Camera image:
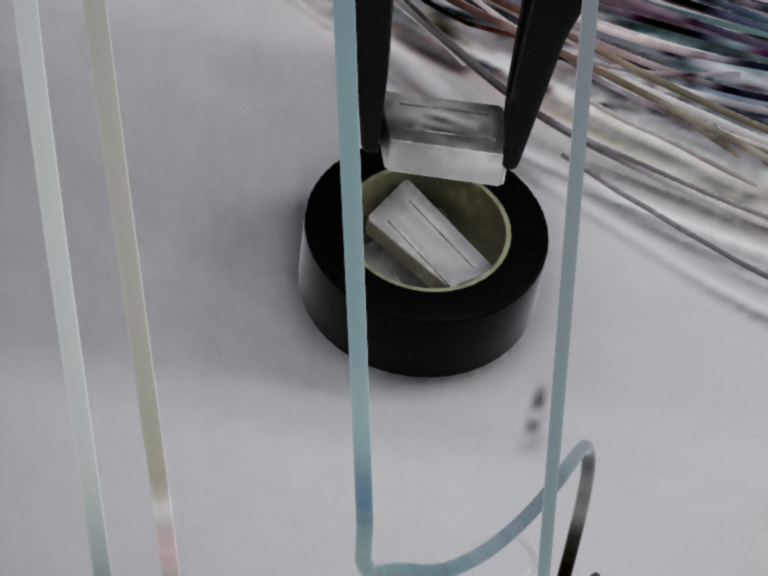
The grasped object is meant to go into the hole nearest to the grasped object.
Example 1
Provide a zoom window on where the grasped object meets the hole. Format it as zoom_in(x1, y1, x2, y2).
zoom_in(210, 30, 600, 420)
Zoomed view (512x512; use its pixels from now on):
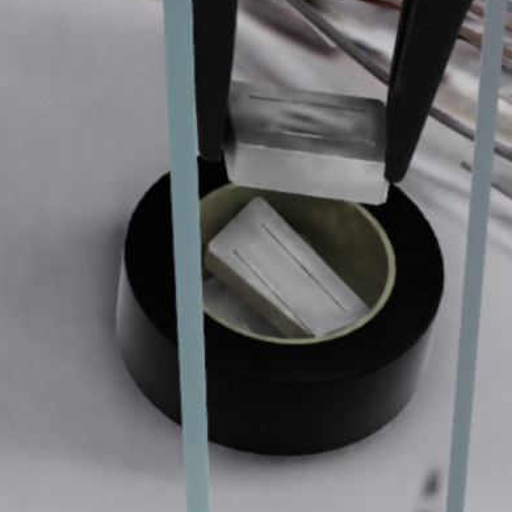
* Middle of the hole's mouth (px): (285, 257)
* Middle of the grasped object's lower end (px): (299, 163)
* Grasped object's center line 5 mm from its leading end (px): (303, 138)
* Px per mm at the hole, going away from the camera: 4.2
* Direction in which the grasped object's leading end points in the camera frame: [-0.11, 0.80, 0.59]
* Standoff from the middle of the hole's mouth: 30 mm
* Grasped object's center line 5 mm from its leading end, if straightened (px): (303, 142)
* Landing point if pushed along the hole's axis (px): (280, 279)

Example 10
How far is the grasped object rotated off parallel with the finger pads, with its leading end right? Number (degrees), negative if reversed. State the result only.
0

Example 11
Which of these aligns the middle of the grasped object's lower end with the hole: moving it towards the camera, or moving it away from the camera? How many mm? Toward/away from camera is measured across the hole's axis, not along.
5 mm away

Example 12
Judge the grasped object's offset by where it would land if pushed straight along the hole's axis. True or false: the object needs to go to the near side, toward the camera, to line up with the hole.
False

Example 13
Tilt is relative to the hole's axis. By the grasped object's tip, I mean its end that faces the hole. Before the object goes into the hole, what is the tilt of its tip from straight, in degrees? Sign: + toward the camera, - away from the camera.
+14°

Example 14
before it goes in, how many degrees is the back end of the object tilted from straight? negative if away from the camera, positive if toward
-14°
